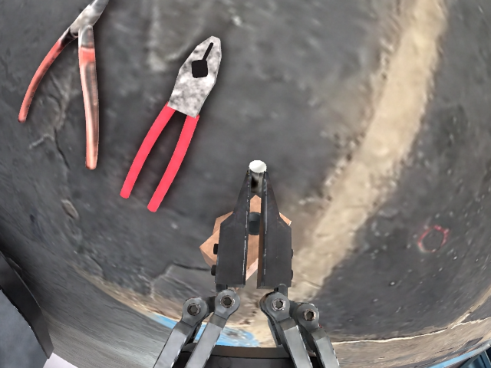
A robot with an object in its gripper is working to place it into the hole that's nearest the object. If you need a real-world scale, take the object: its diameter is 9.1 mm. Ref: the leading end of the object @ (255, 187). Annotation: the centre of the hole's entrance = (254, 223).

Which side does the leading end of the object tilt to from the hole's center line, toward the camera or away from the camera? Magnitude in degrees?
toward, 3.2 deg
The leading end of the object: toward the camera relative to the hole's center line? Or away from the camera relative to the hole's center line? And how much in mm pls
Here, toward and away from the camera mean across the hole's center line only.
away, 6.9 mm
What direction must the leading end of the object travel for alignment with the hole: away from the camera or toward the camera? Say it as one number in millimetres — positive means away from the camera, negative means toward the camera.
-6.9
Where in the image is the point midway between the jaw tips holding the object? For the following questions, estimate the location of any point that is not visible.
(257, 169)
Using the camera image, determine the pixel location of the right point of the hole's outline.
(265, 224)
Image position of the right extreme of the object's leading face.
(262, 188)
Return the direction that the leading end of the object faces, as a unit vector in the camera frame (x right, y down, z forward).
[-0.05, 0.63, 0.78]
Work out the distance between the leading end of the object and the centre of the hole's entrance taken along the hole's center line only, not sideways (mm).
33.1 mm
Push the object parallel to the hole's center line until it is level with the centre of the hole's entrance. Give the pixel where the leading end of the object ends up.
(252, 214)
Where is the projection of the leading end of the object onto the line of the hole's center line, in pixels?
(258, 197)
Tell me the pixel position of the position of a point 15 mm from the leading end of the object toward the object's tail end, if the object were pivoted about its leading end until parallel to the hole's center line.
(256, 170)
